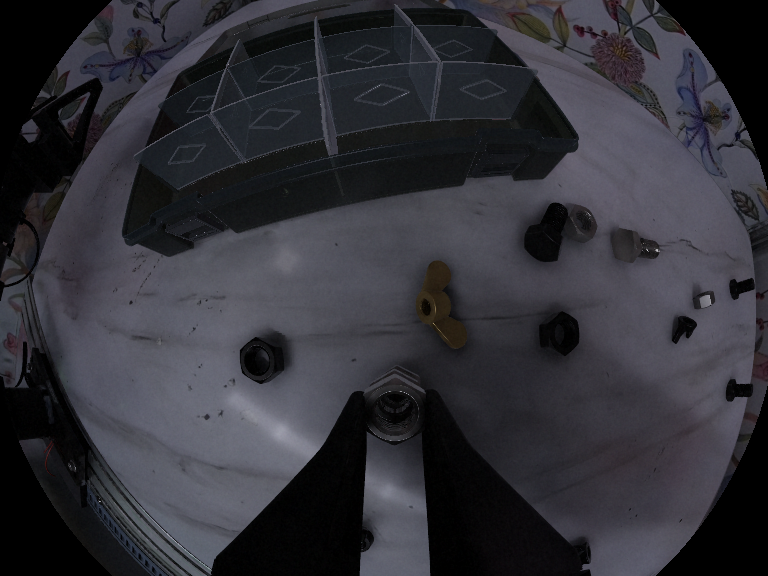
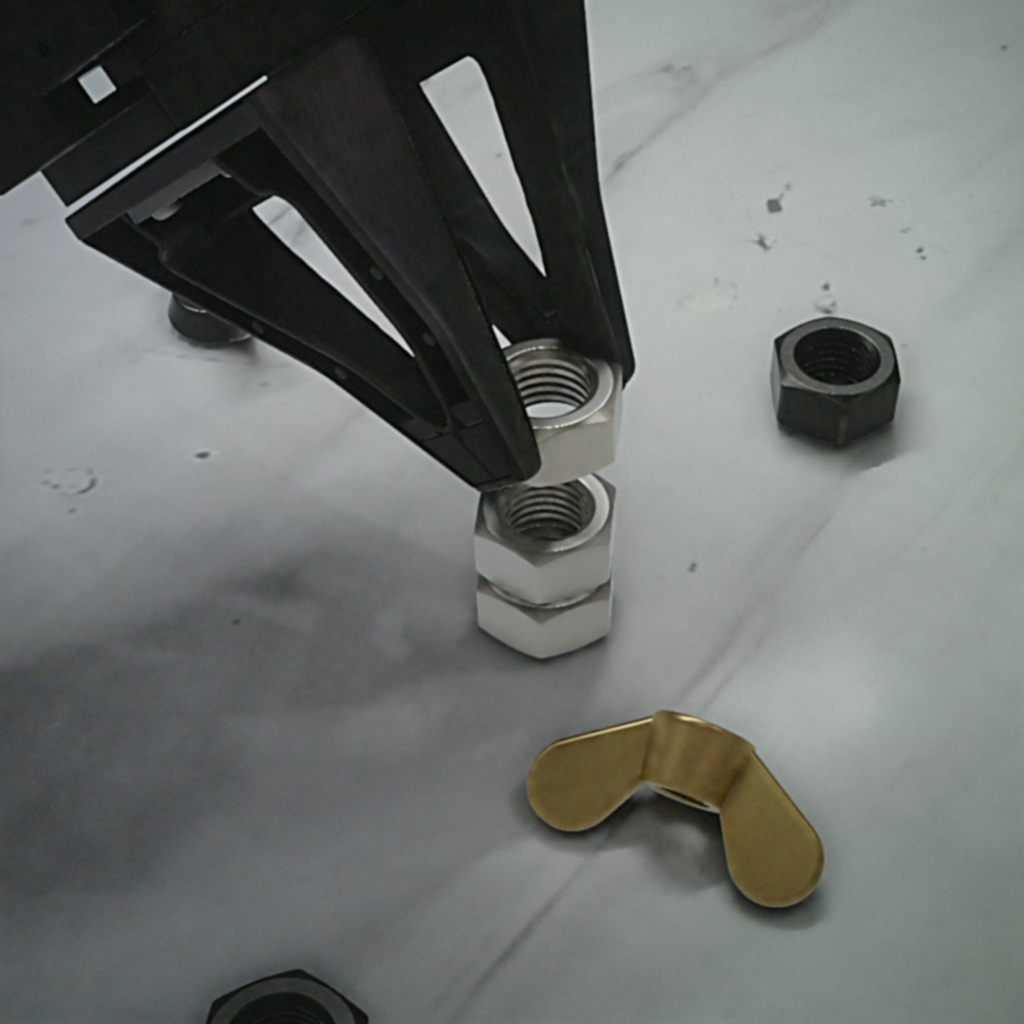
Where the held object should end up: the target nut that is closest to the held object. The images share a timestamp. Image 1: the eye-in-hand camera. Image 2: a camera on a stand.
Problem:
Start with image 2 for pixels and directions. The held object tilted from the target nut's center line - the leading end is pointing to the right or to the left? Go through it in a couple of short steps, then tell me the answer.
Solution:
Leading end at [549, 436]
10 mm back along its center line: [545, 391]
If it were straight, that would be at [548, 392]
The difference has a component of 2.9 px to the left
At about 6.16 px/mm, that's 2.9 / 6.16 = 0.5 mm
Its rear end leans asin(0.5 / 10) = 3° that way, so its leading end points to the right
Final answer: Right

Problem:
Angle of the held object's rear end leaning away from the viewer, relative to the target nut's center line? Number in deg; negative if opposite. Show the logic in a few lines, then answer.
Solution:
If it were straight, the held object would be seen about 46° from end-on
It's seen about 47° from end-on
Its rear end leans 47 - 46 = 1° away from the viewer, so its leading end points toward the viewer
Final answer: +1
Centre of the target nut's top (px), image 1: [394, 398]
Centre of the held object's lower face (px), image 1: [394, 405]
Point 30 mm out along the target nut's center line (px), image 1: [395, 414]
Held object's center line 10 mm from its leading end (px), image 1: [394, 412]
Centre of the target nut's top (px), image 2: [546, 504]
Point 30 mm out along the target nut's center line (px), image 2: [546, 375]
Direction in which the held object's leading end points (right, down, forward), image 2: [0.06, 0.70, 0.71]
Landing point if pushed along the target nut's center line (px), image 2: [549, 504]
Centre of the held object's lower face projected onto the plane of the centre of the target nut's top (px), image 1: [394, 397]
